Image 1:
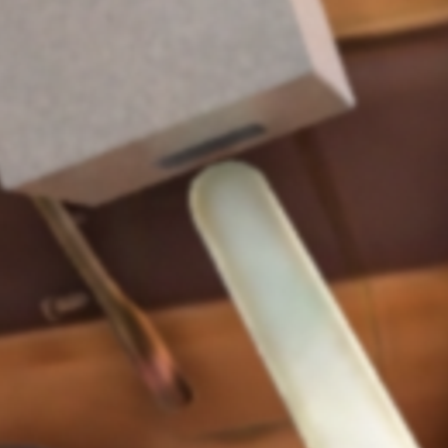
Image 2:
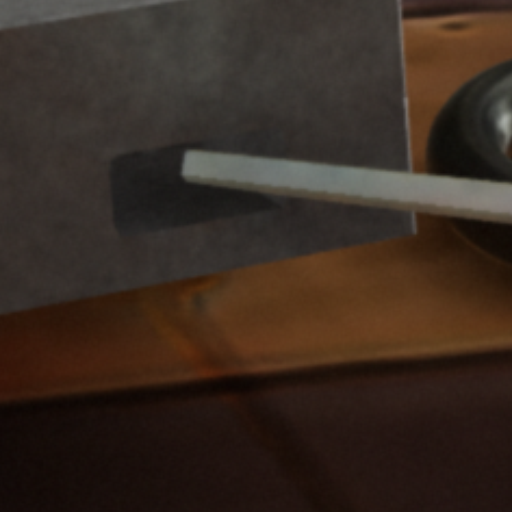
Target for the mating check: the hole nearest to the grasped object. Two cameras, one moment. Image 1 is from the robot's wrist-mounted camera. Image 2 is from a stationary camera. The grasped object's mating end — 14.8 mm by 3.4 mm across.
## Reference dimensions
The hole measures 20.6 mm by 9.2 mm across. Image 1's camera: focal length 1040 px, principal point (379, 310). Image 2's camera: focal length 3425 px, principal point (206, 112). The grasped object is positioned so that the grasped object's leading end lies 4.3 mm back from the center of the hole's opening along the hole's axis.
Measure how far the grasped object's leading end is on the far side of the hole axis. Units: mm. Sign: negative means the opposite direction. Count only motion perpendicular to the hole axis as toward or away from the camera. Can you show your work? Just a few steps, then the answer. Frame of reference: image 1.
Image 1: leading end at (212, 168), hole at (209, 147)
Image 2: leading end at (212, 169), hole at (200, 181)
Let g be the gap along the axis, d the offset away from image 1's camera, and s the offset to the right in image 1
s ≈ -0.6 mm
In image 1 it looks 3.6 mm out along the axis: 0.97 g + 0.24 d = 3.6
In image 2 it looks -1.8 mm across the axis (down is positive): 0.91 d - 0.41 s = -1.8
Solving: g = 4.3 mm, d = -2.2 mm
Answer: -2.2
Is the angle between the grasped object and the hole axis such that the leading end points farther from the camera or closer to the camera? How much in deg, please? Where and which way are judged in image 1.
10 degrees farther
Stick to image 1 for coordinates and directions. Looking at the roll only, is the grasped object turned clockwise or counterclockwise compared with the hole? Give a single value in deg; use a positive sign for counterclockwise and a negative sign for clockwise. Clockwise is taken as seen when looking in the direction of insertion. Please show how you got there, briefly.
Across its leading end, its midline runs from (189, 179) to (235, 157)
Matched to the hole, that would run from (191, 181) to (234, 154)
So it's rolled about 19° clockwise
Answer: -19
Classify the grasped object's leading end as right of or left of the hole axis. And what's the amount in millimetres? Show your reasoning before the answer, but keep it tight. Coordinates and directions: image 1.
Leading end at (212, 168), hole at (209, 147)
Gap along the axis ≈ 4.3 mm
Pushed straight in, it lands at (205, 145)
Its miss has a component of 3.7 px left
Scale that way ≈ 5.73 px/mm
Offset = 3.7 / 5.73 = 0.6 mm
Answer: 0.6 mm left
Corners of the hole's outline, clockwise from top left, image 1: (147, 163), (255, 122), (270, 131), (167, 170)
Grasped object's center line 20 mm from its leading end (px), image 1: (265, 265)
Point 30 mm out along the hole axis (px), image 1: (262, 308)
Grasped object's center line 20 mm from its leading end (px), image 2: (316, 181)
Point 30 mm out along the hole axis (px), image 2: (305, 249)
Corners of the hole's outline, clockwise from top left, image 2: (107, 157), (284, 125), (290, 206), (115, 238)
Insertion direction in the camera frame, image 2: [-0.36, -0.21, 0.91]
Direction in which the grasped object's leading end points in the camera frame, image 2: [-0.53, -0.05, 0.84]
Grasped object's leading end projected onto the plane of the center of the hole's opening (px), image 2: (198, 160)
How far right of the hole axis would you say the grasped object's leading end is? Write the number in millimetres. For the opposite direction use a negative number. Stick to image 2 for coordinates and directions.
-0.2
